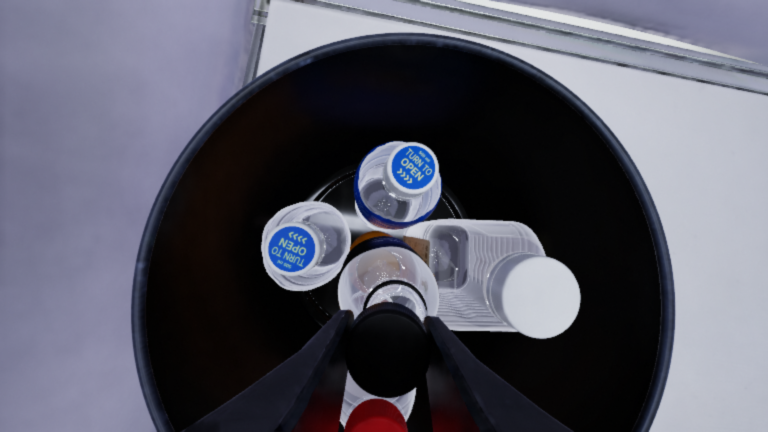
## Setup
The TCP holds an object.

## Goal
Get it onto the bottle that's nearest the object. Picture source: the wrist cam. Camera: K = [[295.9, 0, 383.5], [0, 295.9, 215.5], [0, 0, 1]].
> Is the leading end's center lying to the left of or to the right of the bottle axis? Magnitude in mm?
6.0 mm left

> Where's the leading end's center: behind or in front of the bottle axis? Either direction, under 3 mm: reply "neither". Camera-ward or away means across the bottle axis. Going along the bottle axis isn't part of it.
neither

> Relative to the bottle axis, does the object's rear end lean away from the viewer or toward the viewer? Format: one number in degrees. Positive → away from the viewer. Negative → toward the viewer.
-2

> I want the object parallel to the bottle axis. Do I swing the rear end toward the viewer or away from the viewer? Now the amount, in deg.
2° away
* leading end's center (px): (387, 342)
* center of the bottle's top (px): (397, 320)
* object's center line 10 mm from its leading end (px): (387, 352)
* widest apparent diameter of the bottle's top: 58 px
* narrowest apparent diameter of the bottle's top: 56 px
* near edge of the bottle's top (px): (390, 292)
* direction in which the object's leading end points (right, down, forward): [0.01, 0.06, 1.00]
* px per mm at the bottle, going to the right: 2.3
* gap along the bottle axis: 16.4 mm
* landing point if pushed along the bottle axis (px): (385, 327)
